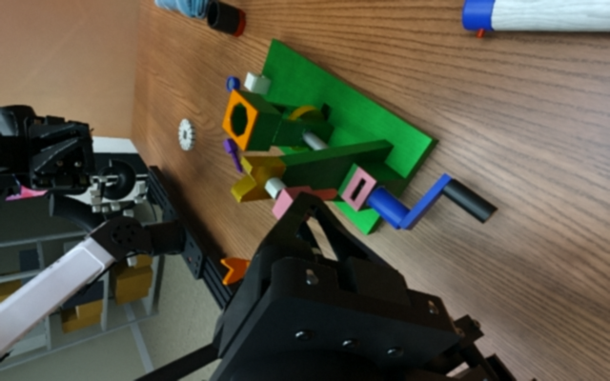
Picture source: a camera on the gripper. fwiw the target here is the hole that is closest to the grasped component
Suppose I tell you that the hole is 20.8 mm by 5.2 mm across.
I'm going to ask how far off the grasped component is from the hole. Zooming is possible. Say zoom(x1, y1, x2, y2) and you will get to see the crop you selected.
zoom(220, 120, 370, 270)
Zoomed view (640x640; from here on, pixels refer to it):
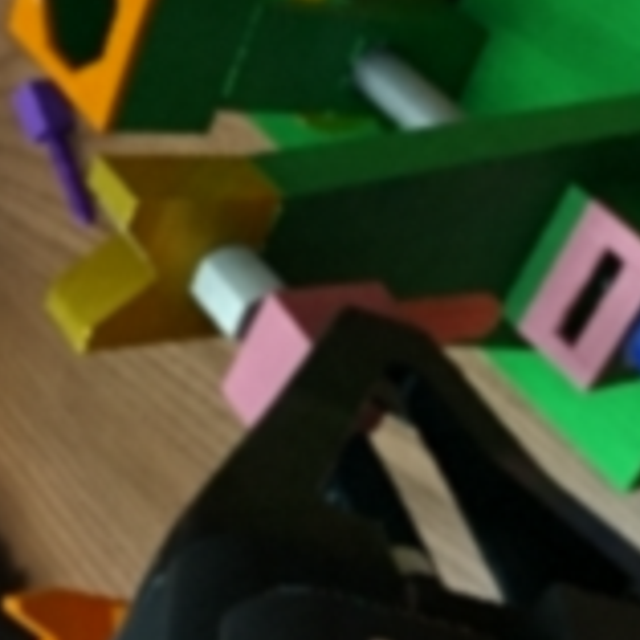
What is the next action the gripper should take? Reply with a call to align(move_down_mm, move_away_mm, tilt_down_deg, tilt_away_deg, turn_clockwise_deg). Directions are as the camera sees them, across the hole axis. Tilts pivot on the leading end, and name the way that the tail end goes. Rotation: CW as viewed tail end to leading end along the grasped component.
align(-5.5, 2.8, 0, -1, -3)
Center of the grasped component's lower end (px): [475, 343]
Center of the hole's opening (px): [587, 297]
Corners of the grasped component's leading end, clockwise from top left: [495, 293], [509, 308], [456, 392], [444, 377]
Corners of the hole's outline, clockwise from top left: [604, 245], [624, 262], [572, 348], [553, 330]
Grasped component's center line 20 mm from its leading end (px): [391, 356]
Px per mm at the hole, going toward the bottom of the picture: 5.2
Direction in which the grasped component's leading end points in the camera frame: [0.73, -0.07, 0.68]
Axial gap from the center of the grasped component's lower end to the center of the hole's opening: 37 mm
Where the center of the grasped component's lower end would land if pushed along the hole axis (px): [604, 324]
